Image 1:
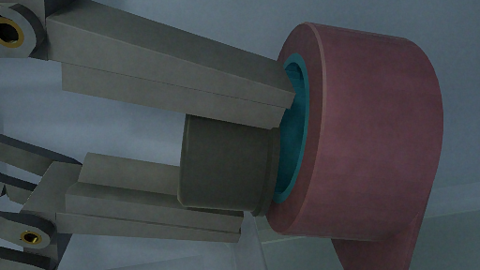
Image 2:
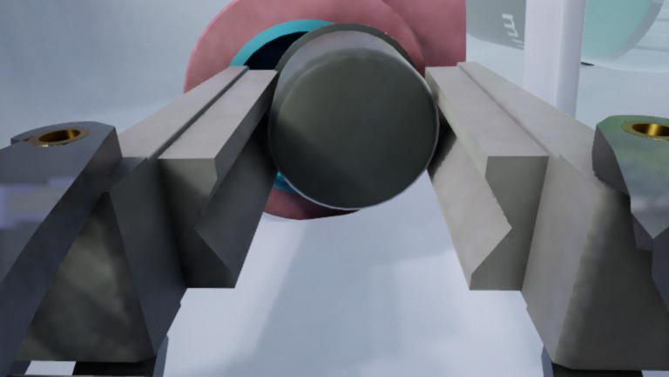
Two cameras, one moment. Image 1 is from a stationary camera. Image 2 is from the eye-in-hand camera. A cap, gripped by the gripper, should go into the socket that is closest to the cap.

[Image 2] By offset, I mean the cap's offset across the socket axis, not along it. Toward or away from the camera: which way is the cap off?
Toward the camera
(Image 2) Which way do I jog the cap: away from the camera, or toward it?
away
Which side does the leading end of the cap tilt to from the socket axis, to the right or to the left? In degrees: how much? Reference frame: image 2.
Left, 0.4°
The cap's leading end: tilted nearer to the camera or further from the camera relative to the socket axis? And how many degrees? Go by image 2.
Further, 0.1°
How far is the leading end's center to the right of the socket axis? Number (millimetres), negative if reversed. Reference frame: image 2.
9
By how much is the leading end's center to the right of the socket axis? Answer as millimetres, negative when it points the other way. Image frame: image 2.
9
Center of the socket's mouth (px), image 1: (282, 128)
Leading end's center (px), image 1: (264, 157)
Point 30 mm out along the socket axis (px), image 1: (189, 117)
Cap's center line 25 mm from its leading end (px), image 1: (186, 149)
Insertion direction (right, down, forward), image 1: [0.98, 0.11, 0.14]
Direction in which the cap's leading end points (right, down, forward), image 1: [0.99, 0.10, 0.13]
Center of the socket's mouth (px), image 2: (310, 114)
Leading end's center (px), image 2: (345, 102)
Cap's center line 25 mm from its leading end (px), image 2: (354, 137)
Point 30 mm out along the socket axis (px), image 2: (310, 160)
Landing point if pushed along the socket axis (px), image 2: (343, 96)
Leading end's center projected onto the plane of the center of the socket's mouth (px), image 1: (278, 158)
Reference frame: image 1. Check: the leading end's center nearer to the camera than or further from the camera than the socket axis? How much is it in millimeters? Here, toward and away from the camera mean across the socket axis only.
Further, 1 mm
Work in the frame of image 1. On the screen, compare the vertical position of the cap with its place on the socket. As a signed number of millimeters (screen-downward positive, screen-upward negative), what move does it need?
-10 mm
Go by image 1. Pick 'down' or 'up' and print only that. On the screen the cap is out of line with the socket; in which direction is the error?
down
